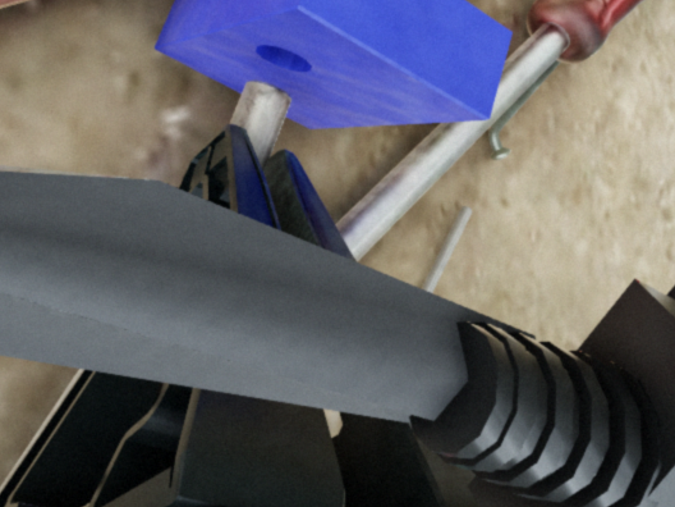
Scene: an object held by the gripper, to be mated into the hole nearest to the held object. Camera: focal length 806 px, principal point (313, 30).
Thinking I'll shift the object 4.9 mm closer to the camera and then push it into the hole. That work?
Not yet. Swing the object's tail end 3° closer to the camera, pivoting on its leading end. Then make that move, and slide it straight in.
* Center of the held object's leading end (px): (270, 88)
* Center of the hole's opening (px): (283, 58)
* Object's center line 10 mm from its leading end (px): (251, 135)
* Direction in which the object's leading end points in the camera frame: [0.34, -0.89, 0.29]
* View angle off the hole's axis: 72°
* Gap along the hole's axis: 5.3 mm
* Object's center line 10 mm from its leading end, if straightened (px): (252, 134)
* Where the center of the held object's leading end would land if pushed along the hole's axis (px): (278, 64)
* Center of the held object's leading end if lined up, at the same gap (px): (274, 83)
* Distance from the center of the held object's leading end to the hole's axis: 4.9 mm
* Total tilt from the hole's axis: 3°
